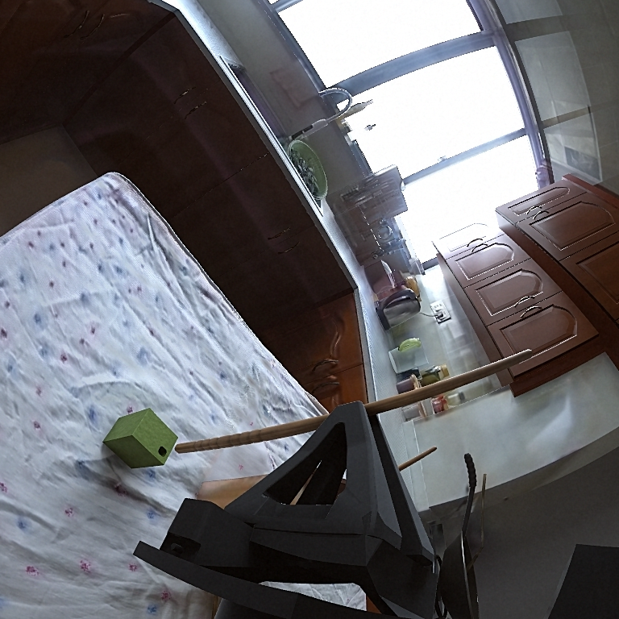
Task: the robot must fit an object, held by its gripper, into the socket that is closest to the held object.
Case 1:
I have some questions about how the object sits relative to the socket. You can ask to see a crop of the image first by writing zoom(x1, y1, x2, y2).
zoom(130, 390, 230, 490)
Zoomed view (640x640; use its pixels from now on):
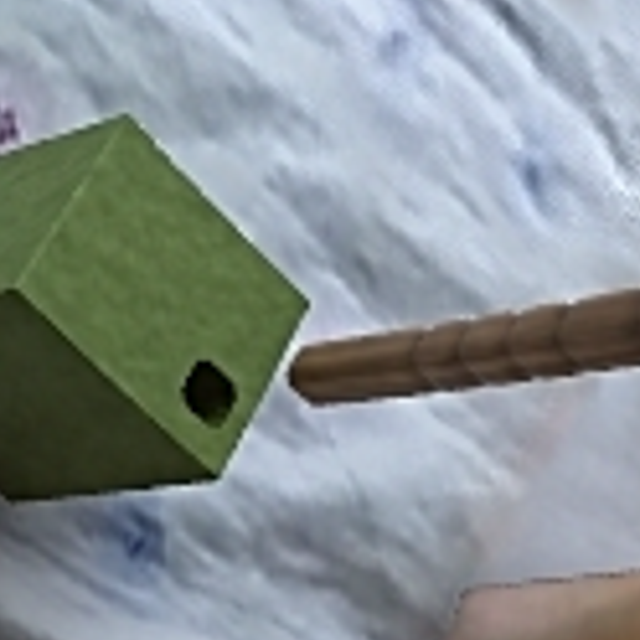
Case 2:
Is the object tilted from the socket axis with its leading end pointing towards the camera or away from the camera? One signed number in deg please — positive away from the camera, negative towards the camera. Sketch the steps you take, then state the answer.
If it were straight, the object would be seen about 41° from end-on
It's seen about 32° from end-on
Its back end leans 41 - 32 = 9° towards the camera, so its leading end points away from the camera
Answer: 9
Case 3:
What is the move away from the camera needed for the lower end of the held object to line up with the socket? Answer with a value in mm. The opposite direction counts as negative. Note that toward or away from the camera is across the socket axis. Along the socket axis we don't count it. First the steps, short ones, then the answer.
Leading end at (311, 375), socket at (209, 393)
Gap along the axis ≈ 15.3 mm
Pushed straight in, it lands at (238, 388)
Its miss has a component of 29.0 px away from the camera
Scale that way ≈ 5.84 px/mm
Offset = 29.0 / 5.84 = 5.0 mm
Answer: -5.0
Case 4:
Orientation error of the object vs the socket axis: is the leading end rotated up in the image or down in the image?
Up
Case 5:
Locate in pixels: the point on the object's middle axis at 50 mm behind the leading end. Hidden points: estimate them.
(552, 340)
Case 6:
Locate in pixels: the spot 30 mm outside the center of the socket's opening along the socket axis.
(358, 366)
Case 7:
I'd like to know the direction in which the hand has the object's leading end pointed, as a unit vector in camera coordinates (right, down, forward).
[-0.80, 0.38, 0.46]
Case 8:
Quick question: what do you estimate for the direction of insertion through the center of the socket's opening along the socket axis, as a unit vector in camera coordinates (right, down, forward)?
[-0.87, 0.38, 0.32]
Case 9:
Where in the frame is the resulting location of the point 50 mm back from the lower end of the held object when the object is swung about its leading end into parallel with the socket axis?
(597, 318)
